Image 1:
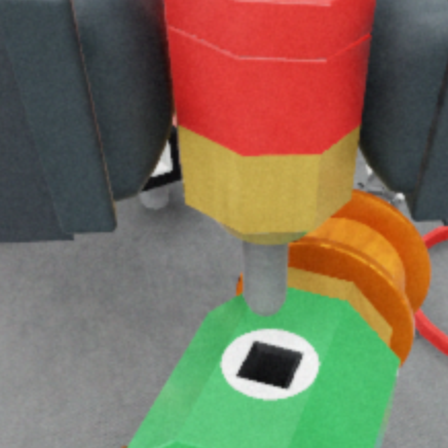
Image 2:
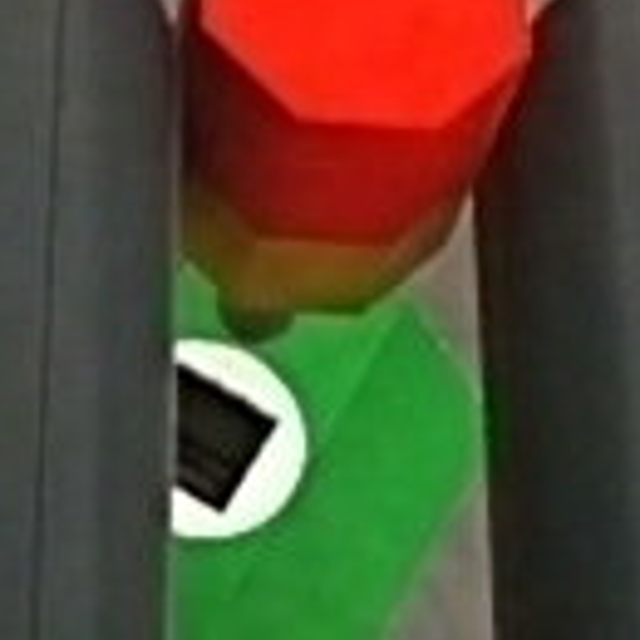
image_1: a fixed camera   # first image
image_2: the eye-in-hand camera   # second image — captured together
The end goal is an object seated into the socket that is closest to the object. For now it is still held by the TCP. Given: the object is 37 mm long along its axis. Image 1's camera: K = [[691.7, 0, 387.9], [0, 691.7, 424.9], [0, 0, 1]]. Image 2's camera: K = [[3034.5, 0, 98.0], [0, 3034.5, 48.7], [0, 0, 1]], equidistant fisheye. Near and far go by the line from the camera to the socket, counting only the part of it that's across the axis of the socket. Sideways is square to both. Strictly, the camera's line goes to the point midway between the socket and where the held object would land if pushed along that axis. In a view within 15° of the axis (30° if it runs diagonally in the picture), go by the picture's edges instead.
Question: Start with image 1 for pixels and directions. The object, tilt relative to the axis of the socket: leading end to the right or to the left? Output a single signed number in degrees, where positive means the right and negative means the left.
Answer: -1
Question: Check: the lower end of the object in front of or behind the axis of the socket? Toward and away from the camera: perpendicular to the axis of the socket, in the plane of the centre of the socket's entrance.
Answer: in front
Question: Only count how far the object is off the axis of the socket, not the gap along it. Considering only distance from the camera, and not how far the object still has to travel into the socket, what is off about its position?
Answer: It is too close to the camera
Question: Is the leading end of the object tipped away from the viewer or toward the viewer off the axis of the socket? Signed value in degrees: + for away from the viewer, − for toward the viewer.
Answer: 2
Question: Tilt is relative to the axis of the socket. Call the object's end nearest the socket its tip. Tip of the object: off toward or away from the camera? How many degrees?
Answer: Away, 2°
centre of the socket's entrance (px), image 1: (270, 363)
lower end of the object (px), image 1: (264, 307)
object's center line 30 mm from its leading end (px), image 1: (267, 47)
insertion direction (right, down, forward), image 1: [-0.12, 0.62, 0.77]
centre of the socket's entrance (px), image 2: (201, 437)
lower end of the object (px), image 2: (251, 318)
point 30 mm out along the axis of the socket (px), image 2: (288, 226)
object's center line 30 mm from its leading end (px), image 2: (340, 55)
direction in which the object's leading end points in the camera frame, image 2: [-0.11, 0.51, 0.85]
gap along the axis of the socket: 1.25 cm
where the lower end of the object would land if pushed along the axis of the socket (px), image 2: (217, 400)
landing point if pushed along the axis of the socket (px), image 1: (266, 378)
